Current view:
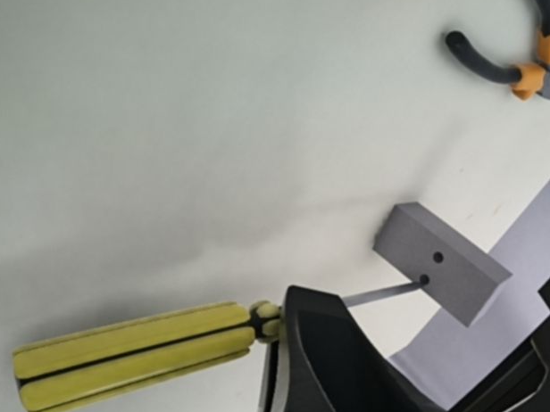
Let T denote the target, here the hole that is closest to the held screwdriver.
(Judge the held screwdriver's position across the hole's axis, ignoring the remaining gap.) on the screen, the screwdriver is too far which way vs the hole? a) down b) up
a
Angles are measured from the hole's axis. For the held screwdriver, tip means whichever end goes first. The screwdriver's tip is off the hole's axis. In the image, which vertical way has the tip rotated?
Down
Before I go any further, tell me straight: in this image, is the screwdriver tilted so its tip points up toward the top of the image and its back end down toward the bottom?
No
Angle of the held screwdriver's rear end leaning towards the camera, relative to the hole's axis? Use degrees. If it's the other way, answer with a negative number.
-1
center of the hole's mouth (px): (424, 279)
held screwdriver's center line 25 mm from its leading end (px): (395, 290)
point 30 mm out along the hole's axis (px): (393, 293)
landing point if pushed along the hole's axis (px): (425, 283)
